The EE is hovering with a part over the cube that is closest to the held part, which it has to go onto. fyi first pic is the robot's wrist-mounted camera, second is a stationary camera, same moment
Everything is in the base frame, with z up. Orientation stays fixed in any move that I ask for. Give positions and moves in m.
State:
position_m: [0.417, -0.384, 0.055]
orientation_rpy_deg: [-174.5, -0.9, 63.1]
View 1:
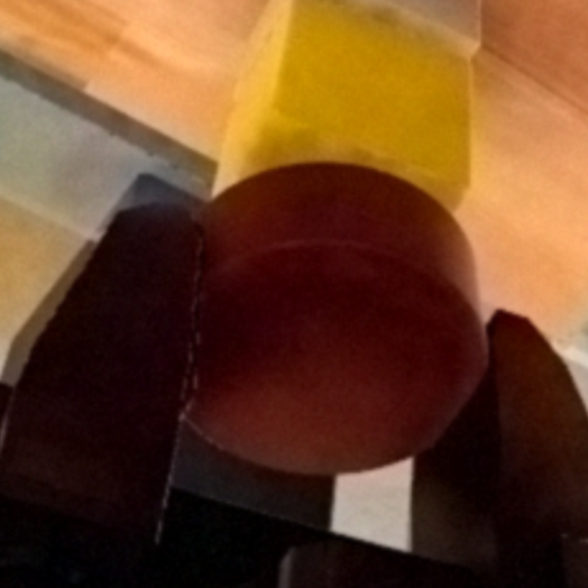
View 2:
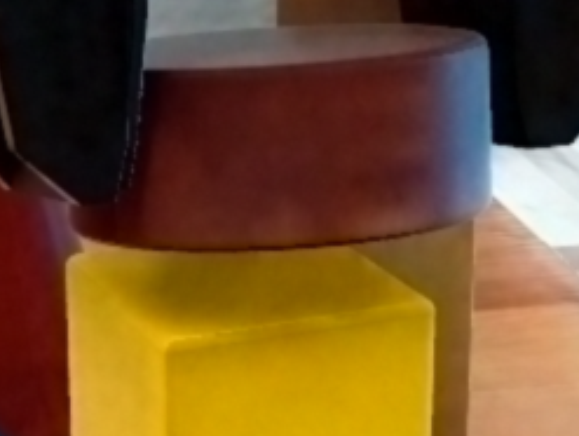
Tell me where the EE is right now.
[0.417, -0.384, 0.055]
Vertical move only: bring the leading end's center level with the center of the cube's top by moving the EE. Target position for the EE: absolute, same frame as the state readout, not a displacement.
[0.417, -0.384, 0.048]
